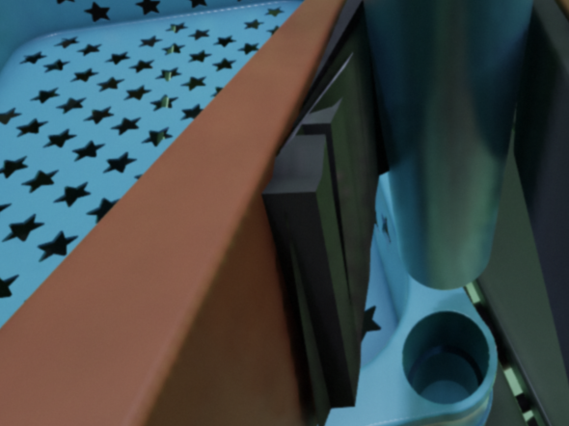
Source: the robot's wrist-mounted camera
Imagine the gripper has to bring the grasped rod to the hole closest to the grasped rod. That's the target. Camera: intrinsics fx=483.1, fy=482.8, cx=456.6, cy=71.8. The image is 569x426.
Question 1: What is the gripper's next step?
Tilt the grasped rod's tail end 4° farther from the camera, pivoting on its lower end. Shift the grasped rod 1 mm right and 5 mm closer to the camera. Then slide it straight in.
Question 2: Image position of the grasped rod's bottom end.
(445, 247)
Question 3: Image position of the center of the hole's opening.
(445, 353)
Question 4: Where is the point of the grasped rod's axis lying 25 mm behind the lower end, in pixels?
(446, 164)
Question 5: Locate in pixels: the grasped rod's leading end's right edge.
(491, 248)
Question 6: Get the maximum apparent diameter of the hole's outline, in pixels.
93
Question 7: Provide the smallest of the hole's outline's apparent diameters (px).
86
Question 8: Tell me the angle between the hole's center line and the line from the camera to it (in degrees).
23
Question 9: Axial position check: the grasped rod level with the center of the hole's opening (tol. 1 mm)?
no
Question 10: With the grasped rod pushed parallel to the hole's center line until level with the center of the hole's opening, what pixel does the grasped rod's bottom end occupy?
(443, 332)
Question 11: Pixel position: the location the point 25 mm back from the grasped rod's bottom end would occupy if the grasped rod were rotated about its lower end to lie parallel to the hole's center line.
(446, 155)
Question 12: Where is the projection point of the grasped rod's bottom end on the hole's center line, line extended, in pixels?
(447, 270)
